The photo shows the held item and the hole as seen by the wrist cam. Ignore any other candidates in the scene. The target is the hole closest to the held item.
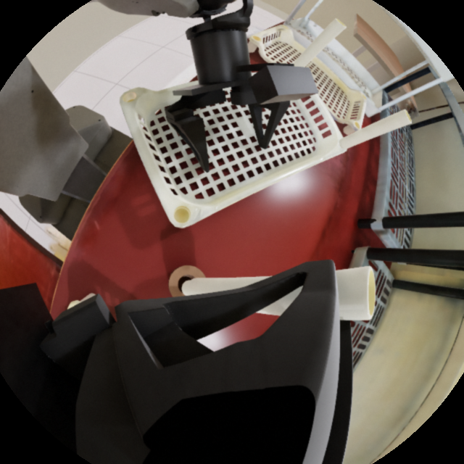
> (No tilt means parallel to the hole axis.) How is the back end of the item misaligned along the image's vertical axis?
Tilted down
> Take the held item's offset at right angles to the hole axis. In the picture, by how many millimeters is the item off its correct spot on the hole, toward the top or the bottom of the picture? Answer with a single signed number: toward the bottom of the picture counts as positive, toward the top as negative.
+4 mm
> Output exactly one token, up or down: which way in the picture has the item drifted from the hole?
down
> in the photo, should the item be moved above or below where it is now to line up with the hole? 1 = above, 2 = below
1
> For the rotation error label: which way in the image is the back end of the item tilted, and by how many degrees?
Right, 20°
